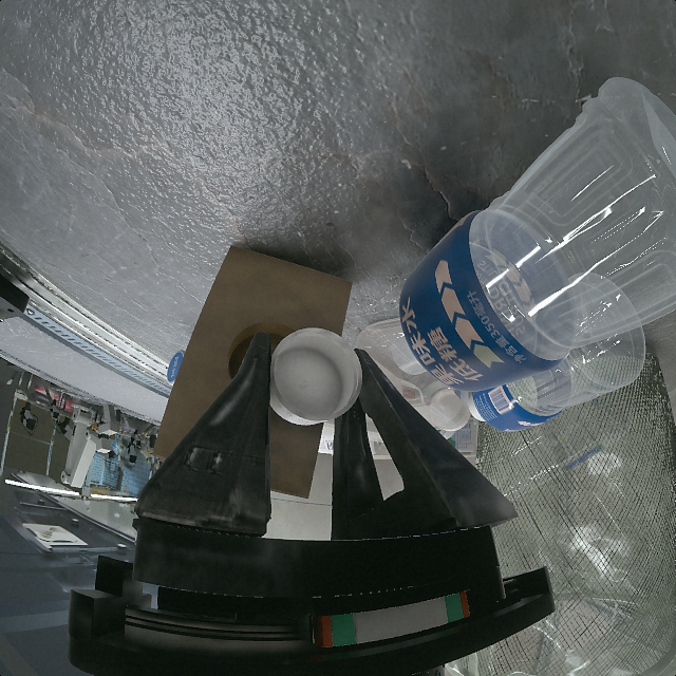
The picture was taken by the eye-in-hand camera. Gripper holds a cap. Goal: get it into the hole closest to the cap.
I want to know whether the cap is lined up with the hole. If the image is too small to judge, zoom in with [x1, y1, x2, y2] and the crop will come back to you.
[160, 240, 430, 510]
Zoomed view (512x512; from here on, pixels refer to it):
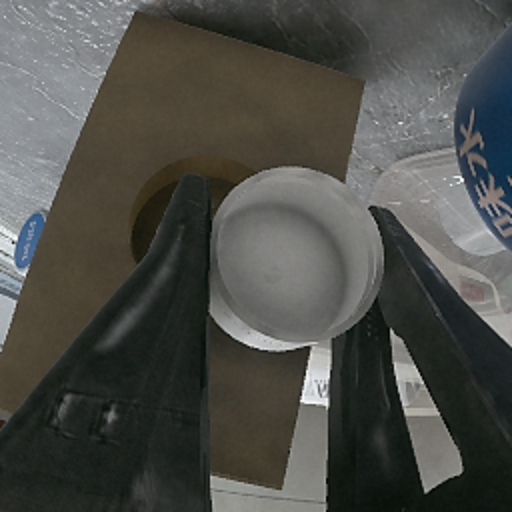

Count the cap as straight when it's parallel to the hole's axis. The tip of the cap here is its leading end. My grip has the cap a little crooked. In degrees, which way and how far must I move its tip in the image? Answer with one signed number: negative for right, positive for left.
-3°

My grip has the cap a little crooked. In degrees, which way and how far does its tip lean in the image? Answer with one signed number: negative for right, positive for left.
3°

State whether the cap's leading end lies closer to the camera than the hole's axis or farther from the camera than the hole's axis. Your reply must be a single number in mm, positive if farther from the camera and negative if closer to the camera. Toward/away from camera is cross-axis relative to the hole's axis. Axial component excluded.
-8

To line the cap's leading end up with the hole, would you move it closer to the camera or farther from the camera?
Farther

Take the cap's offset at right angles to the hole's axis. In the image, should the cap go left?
Yes

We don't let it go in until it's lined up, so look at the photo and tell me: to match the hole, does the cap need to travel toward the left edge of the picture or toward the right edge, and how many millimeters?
Toward the left edge, 16 mm
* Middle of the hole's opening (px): (209, 229)
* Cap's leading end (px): (273, 275)
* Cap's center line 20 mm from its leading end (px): (299, 252)
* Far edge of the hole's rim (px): (240, 163)
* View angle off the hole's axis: 19°
